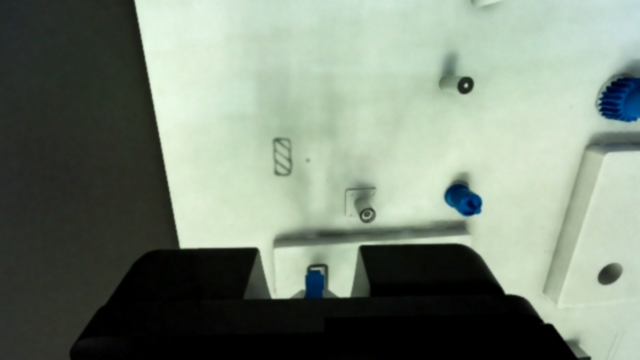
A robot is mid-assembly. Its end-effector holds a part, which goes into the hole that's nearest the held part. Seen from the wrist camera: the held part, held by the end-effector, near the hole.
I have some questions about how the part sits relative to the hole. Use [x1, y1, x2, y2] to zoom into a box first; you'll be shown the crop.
[250, 220, 350, 320]
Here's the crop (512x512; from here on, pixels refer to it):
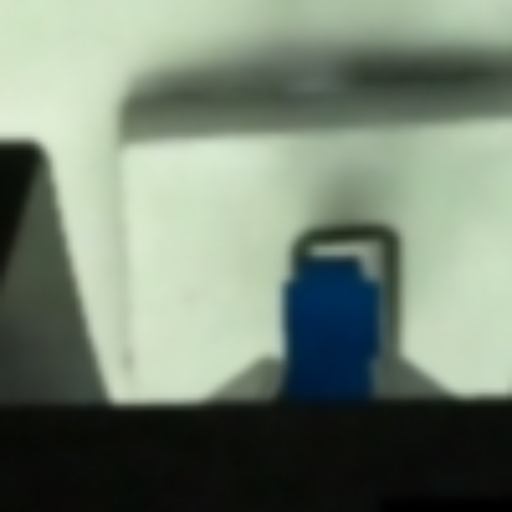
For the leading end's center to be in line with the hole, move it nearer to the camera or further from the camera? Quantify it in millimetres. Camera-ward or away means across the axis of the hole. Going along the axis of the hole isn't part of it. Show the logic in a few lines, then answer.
Leading end at (330, 336), hole at (346, 317)
Gap along the axis ≈ 6.4 mm
Pushed straight in, it lands at (324, 299)
Its miss has a component of 22.4 px nearer to the camera
Scale that way ≈ 7.3 px/mm
Offset = 22.4 / 7.3 = 3.1 mm
Answer: further, 3.1 mm
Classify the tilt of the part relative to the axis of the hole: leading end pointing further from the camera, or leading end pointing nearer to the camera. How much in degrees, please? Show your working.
If it were straight, the part would be seen about 39° from end-on
It's seen about 25° from end-on
Its rear end leans 39 - 25 = 14° nearer to the camera, so its leading end points further from the camera
Answer: further, 14°
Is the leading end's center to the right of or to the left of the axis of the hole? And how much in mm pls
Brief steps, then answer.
Leading end at (330, 336), hole at (346, 317)
Gap along the axis ≈ 6.4 mm
Pushed straight in, it lands at (324, 299)
Its miss has a component of 18.5 px to the left
Scale that way ≈ 8.89 px/mm
Offset = 18.5 / 8.89 = 2.1 mm
Answer: left, 2.1 mm
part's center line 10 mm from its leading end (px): (332, 380)
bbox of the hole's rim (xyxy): [311, 242, 379, 390]
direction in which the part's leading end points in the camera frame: [-0.03, -0.12, 0.99]
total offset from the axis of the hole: 3.7 mm
